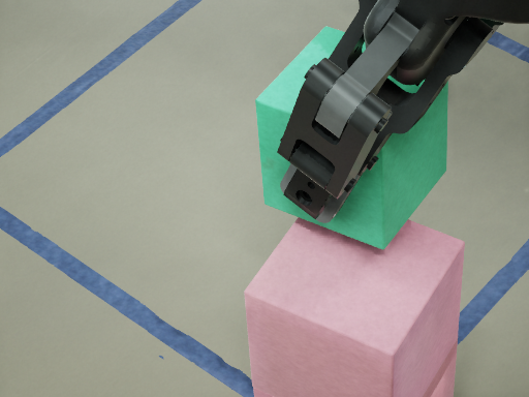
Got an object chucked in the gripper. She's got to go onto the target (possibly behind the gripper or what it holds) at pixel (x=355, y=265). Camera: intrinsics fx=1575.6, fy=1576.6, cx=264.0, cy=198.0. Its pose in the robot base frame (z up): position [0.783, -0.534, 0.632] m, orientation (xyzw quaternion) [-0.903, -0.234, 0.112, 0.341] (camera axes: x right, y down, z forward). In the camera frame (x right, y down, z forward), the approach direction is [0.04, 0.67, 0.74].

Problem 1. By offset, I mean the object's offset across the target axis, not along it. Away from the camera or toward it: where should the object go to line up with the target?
Toward it
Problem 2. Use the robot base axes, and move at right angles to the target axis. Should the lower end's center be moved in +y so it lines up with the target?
No
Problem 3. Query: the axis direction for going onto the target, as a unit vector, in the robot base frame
[0.00, 0.00, -1.00]
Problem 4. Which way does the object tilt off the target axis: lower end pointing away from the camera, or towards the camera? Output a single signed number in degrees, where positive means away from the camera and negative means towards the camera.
-5
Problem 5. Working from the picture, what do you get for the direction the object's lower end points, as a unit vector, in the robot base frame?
[0.06, -0.07, -1.00]
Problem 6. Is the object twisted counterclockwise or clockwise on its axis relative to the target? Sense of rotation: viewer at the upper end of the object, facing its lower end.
Clockwise
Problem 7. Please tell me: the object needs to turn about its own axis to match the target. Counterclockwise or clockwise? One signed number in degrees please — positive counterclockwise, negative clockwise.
2
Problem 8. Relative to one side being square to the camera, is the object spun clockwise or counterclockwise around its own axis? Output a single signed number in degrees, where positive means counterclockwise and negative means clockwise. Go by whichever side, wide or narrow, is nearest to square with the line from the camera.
-31
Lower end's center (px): (356, 187)
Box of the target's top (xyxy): [241, 183, 466, 356]
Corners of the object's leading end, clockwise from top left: (330, 129), (447, 170), (384, 251), (263, 205)
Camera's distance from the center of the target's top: 55.8 cm
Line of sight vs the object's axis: 47°
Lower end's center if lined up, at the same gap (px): (355, 255)
